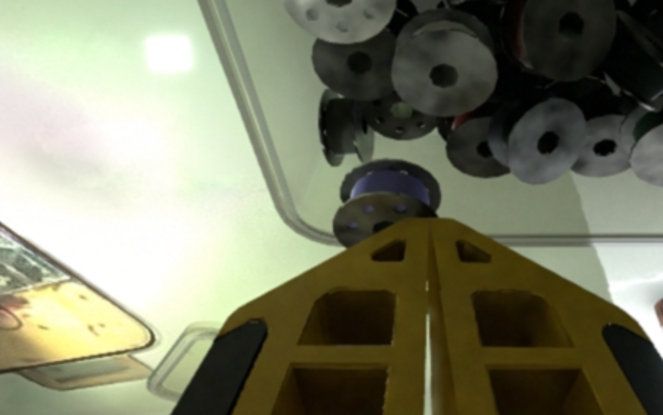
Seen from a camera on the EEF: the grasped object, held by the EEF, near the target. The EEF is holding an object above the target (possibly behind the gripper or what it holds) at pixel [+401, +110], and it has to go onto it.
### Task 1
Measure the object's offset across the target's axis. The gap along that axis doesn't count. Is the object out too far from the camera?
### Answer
No

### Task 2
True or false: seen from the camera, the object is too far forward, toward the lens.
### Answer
True
